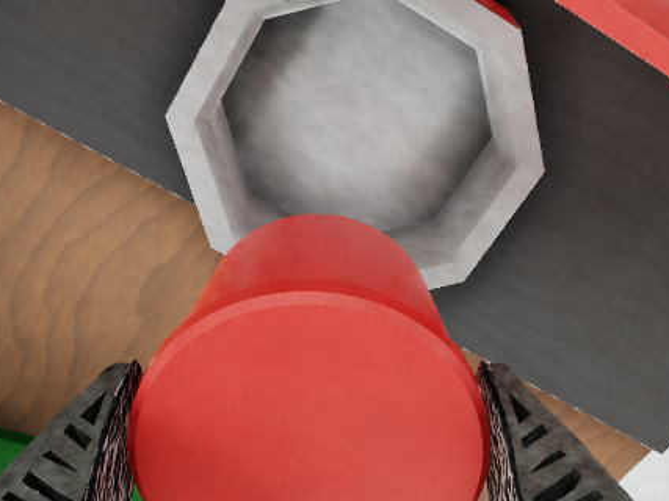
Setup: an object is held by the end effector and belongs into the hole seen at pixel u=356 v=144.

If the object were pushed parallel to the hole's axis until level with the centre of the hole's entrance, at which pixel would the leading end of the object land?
(322, 253)
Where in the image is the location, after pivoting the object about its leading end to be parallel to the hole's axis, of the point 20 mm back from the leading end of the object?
(313, 398)
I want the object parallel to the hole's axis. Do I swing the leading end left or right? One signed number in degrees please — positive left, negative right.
-0.2
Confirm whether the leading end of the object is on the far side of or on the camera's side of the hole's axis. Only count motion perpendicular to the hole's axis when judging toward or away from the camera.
Far side
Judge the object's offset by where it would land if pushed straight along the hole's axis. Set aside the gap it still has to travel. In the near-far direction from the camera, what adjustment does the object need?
Move it nearer the camera.
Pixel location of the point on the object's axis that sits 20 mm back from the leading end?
(313, 393)
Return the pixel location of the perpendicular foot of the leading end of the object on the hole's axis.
(357, 198)
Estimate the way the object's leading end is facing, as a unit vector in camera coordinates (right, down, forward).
[-0.02, -0.44, 0.90]
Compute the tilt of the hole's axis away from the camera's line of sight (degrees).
18.9
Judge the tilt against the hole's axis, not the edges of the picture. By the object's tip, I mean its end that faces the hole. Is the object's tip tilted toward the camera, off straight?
No.
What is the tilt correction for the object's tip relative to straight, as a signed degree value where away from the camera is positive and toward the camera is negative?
-2.2°
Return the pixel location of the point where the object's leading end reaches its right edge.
(432, 323)
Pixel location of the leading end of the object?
(318, 319)
